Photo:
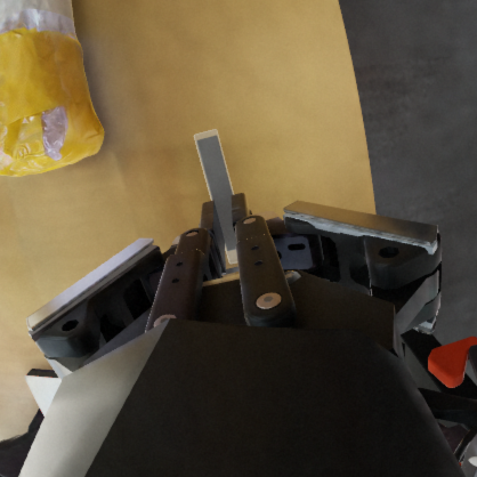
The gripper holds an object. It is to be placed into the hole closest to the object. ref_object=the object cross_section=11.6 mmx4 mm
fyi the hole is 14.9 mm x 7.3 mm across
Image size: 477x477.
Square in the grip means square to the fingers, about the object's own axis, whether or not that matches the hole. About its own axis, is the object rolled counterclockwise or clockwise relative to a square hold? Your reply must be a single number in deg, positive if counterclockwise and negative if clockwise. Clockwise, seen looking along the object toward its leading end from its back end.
-1
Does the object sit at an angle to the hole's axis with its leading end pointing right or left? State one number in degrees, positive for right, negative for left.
-1
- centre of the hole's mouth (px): (235, 269)
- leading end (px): (240, 261)
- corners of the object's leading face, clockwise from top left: (229, 262), (251, 257), (251, 259), (229, 265)
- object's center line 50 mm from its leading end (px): (215, 169)
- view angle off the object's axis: 67°
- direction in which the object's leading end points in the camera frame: [0.24, 0.96, 0.17]
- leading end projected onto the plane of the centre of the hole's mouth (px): (242, 267)
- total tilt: 2°
